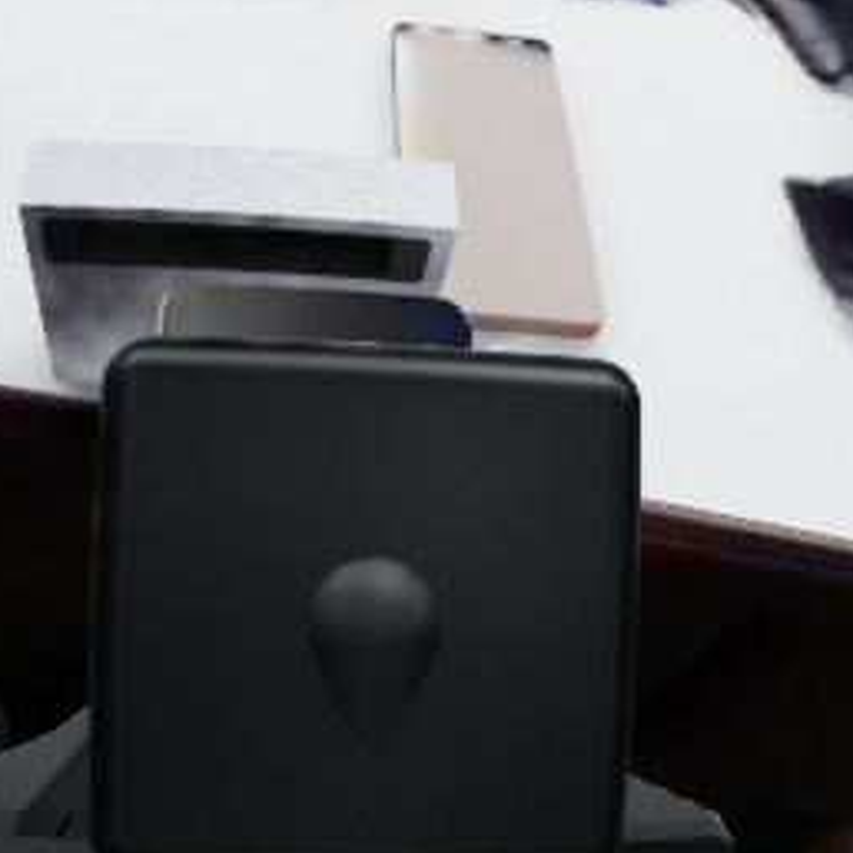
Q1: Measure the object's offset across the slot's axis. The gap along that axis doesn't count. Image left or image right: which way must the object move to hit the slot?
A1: Image left
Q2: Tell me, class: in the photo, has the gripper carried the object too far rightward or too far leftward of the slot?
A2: It has carried it too far rightward.
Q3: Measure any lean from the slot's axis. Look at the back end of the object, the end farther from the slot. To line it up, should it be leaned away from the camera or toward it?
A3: Toward it
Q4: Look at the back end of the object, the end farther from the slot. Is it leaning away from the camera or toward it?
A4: Away
